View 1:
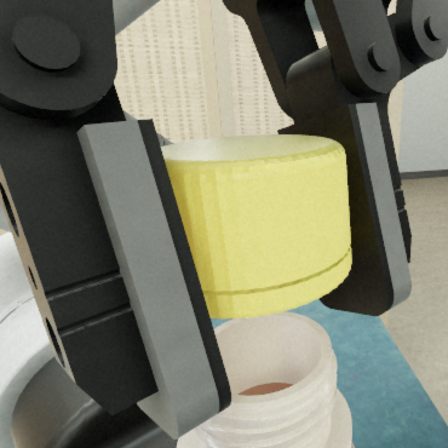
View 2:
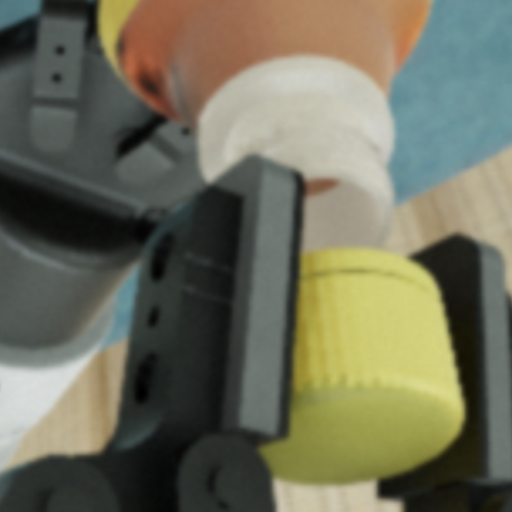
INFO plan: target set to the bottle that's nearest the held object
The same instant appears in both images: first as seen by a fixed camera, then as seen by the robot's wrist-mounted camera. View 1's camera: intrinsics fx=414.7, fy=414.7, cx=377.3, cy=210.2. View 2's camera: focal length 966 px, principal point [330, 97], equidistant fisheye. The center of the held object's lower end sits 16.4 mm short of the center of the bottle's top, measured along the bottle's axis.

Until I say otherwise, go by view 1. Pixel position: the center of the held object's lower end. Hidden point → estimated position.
[260, 271]

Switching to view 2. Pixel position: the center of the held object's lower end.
[332, 310]

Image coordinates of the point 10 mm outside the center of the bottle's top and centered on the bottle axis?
[325, 278]

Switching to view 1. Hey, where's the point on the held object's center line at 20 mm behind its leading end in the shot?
[246, 154]

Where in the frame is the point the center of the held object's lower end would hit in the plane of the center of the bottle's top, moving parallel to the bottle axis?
[265, 350]

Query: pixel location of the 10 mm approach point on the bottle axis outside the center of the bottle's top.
[260, 303]

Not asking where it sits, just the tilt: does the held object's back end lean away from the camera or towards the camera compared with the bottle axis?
Away

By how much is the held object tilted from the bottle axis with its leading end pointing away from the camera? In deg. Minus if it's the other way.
-4.6

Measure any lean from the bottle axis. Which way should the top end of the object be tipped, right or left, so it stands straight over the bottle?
It should be tipped right.

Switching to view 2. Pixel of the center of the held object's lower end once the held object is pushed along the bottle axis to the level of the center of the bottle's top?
[314, 228]

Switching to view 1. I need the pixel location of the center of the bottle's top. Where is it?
[263, 350]

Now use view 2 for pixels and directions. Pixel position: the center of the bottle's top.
[314, 229]

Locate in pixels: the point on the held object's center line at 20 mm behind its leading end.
[349, 435]

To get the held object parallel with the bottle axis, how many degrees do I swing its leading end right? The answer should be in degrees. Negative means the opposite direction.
-3.6

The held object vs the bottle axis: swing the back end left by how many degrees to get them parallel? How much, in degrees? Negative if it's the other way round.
-3.6
